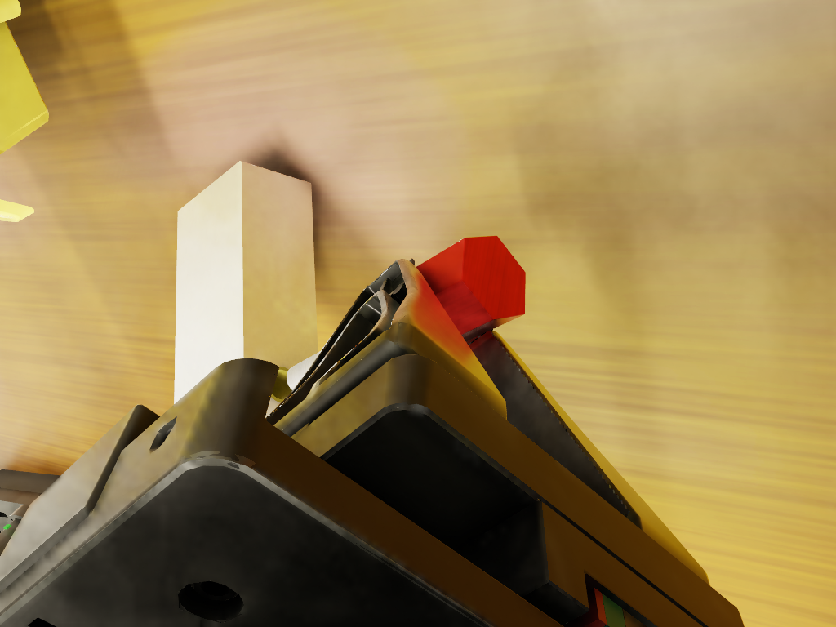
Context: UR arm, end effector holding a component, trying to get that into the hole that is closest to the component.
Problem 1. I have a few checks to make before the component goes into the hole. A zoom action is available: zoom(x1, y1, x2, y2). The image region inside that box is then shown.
zoom(240, 320, 340, 420)
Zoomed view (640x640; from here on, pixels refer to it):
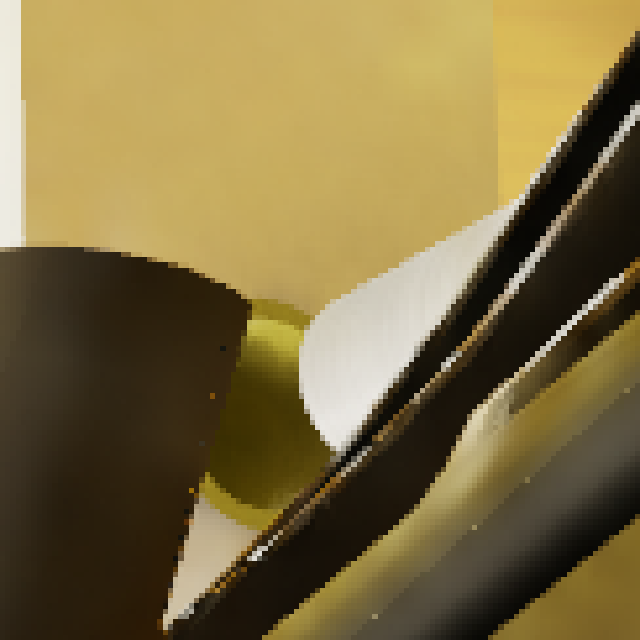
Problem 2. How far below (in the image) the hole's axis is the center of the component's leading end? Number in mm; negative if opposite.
0.6
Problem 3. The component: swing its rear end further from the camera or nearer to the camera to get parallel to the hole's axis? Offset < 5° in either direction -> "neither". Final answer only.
neither
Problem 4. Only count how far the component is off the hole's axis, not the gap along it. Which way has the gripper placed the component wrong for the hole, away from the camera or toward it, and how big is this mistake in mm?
Toward the camera, 0.6 mm.
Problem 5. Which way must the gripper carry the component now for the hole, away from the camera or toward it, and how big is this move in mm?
Away from the camera, 0.6 mm.
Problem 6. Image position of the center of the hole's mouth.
(268, 414)
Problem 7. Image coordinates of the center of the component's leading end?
(362, 392)
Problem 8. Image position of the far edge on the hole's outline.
(343, 385)
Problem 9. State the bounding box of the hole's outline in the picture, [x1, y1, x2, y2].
[183, 319, 351, 511]
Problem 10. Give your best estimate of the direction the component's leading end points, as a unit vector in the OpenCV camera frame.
[-0.64, 0.34, 0.69]
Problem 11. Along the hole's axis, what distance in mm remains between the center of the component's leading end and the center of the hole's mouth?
7.9 mm
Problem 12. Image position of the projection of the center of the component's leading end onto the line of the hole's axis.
(368, 375)
